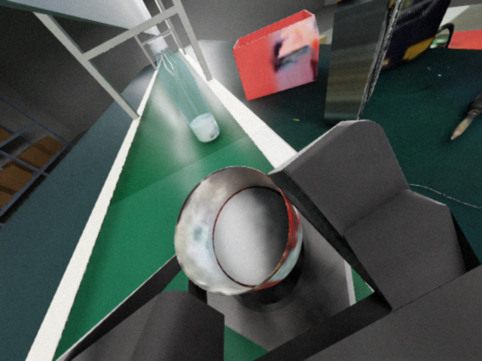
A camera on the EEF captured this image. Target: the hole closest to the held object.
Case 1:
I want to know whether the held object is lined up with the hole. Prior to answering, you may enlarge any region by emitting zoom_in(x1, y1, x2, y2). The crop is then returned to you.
zoom_in(140, 130, 360, 350)
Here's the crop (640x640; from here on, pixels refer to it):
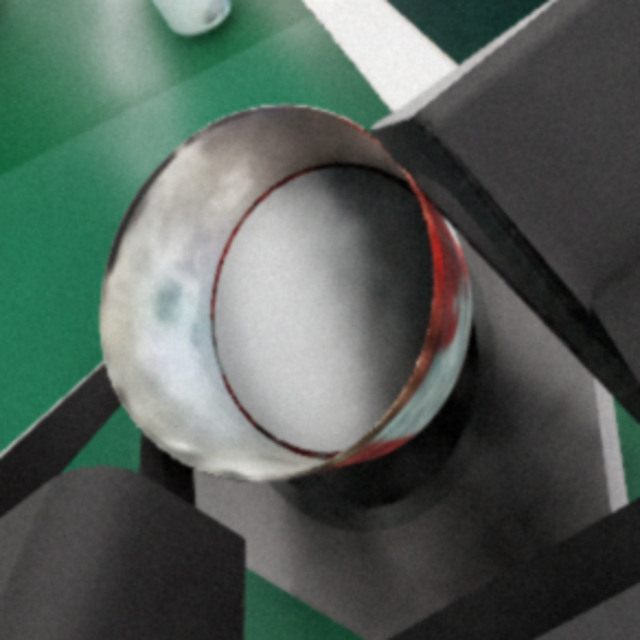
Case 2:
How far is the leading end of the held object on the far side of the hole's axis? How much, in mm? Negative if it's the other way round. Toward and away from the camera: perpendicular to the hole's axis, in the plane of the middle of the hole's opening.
-1.1
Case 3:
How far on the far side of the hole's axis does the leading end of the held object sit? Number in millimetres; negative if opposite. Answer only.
-1.1
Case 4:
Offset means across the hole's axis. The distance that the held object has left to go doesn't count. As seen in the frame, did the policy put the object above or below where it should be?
Above
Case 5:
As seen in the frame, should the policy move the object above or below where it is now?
Below
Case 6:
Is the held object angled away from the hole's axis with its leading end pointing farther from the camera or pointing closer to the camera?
Farther
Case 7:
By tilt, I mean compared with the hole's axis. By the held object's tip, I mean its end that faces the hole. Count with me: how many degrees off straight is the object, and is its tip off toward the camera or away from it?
7 degrees, away from the camera.
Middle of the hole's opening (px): x=338, y=336
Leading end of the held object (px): x=322, y=290
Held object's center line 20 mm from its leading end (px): x=286, y=276
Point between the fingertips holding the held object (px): x=268, y=248
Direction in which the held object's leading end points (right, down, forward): [0.52, 0.43, 0.74]
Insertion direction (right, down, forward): [0.61, 0.45, 0.65]
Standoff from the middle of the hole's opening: 16.2 mm
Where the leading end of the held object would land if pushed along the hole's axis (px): x=350, y=302
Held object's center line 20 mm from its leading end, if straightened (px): x=280, y=272
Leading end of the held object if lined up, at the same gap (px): x=308, y=326
